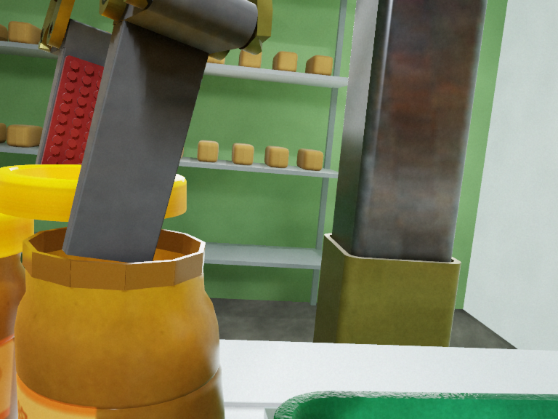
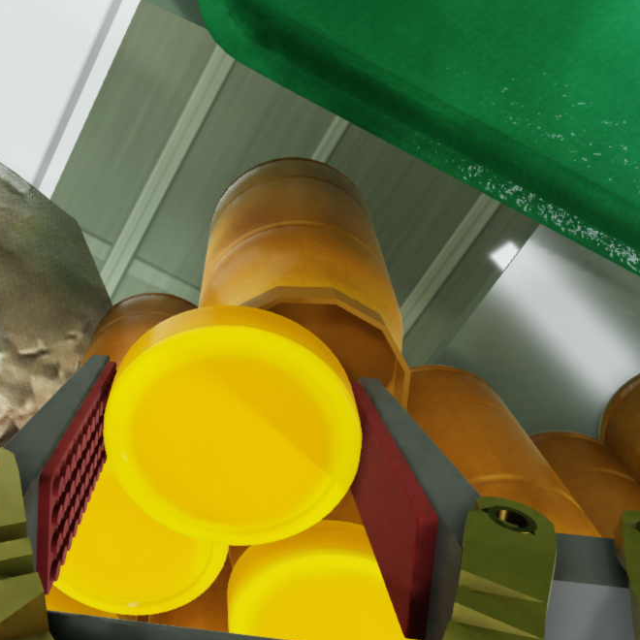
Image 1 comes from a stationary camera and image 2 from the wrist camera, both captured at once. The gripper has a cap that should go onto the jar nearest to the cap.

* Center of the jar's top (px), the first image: (119, 241)
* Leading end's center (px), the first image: (94, 206)
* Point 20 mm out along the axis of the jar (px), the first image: (122, 175)
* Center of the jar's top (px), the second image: (303, 391)
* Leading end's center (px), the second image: (230, 416)
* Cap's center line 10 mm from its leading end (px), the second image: (229, 443)
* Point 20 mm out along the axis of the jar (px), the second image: (313, 443)
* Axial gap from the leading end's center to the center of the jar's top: 7.8 mm
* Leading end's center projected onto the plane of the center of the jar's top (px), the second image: (230, 397)
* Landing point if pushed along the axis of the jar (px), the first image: (93, 229)
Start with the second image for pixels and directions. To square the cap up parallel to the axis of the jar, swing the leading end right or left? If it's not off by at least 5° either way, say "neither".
neither
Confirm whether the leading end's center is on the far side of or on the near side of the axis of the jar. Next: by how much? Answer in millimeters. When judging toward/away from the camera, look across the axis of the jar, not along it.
0.5 mm to the far side
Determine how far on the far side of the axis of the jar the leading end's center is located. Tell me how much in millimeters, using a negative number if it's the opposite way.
0.5
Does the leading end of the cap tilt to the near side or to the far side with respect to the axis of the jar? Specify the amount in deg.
0.8° to the near side
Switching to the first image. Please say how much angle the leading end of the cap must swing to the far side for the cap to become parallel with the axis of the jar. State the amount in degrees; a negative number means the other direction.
0.4
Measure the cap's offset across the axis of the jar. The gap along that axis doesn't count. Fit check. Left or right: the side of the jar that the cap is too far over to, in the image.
Left
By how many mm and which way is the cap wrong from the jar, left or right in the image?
8.0 mm left
